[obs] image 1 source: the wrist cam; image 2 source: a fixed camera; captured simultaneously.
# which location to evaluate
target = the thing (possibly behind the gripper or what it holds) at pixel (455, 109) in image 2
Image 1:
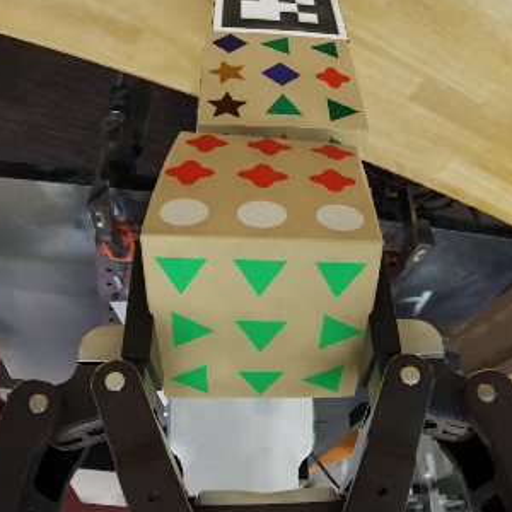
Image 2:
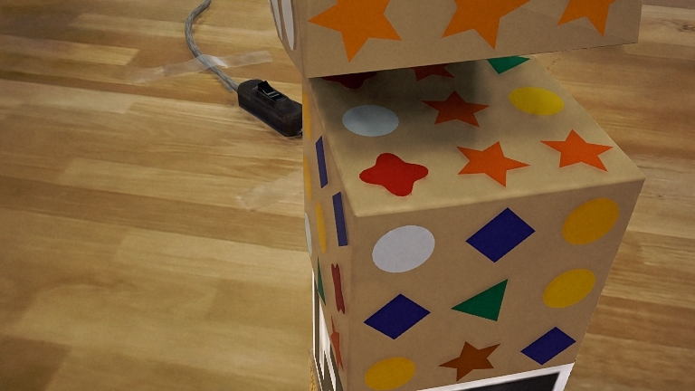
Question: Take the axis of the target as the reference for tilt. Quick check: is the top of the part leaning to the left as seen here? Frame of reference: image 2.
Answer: Yes.
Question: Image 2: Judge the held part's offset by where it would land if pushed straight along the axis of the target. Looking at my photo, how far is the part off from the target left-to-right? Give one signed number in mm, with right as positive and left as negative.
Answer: -7.1 mm
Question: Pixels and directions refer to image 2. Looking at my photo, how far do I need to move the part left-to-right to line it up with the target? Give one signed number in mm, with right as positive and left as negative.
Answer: +7.1 mm
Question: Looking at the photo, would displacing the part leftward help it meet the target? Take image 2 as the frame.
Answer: No
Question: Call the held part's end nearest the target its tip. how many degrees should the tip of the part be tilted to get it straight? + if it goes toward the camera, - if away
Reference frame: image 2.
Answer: -17°
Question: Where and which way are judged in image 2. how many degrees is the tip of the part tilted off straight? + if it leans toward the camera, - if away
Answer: +17°
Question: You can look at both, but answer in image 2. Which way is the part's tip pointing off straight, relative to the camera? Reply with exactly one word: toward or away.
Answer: toward
